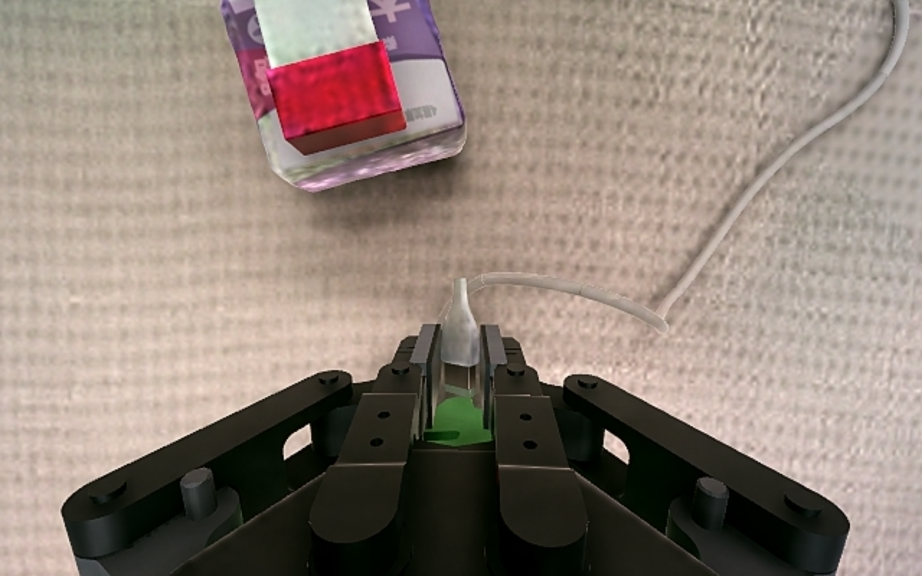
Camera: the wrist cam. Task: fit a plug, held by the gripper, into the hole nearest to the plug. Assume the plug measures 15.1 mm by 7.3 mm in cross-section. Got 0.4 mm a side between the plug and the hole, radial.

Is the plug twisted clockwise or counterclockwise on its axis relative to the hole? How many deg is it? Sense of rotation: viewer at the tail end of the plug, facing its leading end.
clockwise, 28.6 deg

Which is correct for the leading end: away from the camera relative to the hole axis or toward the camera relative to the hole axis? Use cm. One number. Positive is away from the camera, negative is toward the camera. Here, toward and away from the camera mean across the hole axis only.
0.1

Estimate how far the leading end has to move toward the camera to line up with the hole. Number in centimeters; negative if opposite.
0.1

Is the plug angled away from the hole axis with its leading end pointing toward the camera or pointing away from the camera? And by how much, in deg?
away, 1.2 deg

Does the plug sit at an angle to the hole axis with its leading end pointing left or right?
left

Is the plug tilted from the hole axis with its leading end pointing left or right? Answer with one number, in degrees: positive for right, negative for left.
-5.9

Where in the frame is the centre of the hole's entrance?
(438, 435)

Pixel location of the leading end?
(459, 393)

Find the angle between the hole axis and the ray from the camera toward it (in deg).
67.1 deg

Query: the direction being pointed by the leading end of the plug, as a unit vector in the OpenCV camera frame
[0.00, 1.00, 0.08]

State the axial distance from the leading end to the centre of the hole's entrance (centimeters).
1.5 cm

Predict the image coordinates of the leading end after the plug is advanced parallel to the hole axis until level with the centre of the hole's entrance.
(464, 431)

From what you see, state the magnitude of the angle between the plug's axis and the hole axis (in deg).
6.0 deg
